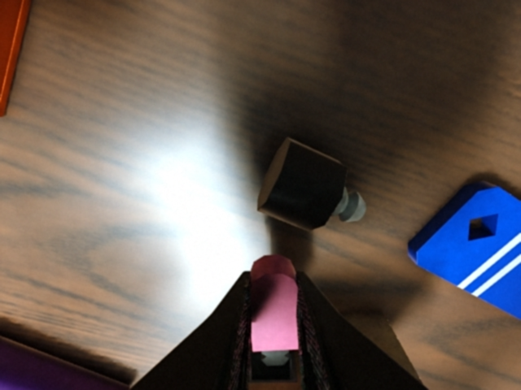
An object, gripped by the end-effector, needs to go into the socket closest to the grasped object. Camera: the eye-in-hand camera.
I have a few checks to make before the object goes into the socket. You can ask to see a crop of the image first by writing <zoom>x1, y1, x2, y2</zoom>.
<zoom>190, 210, 370, 390</zoom>
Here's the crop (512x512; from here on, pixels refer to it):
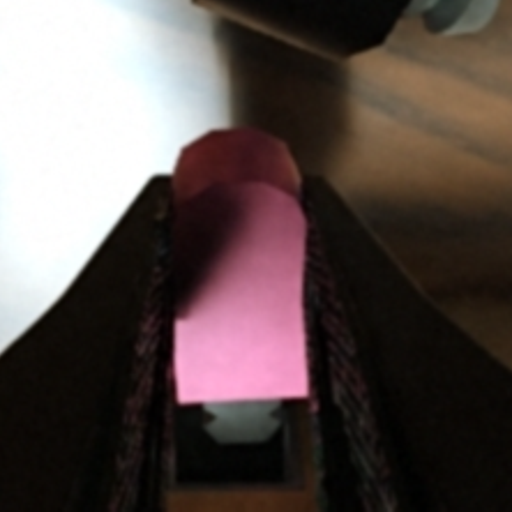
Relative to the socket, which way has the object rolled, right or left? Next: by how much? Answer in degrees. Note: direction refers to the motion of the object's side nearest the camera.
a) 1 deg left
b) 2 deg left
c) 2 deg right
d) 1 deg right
c
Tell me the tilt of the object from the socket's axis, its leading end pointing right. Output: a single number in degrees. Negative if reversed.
1
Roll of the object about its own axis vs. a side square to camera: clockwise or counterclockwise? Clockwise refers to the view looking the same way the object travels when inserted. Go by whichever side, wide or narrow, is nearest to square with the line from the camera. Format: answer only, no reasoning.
Counterclockwise
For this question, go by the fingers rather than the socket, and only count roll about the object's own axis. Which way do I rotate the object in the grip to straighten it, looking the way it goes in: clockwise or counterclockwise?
clockwise
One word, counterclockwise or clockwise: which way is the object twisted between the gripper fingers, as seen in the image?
counterclockwise
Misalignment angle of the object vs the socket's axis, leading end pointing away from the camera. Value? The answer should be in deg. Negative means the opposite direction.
0
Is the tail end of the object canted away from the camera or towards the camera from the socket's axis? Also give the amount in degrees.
0 deg
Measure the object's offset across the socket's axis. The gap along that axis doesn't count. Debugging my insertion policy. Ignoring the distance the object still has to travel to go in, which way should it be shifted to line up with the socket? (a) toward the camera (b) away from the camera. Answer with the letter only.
b
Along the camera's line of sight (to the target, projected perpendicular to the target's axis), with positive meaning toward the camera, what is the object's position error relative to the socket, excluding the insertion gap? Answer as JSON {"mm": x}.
{"mm": 1.9}
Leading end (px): [242, 428]
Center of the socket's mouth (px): [229, 443]
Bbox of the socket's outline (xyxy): [167, 407, 293, 483]
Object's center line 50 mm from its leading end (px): [236, 203]
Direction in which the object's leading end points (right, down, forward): [0.04, 0.92, 0.40]
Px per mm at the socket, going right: 5.6
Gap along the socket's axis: 7.6 mm
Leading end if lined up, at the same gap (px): [228, 416]
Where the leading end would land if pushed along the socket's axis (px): [242, 455]
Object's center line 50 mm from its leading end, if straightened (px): [240, 201]
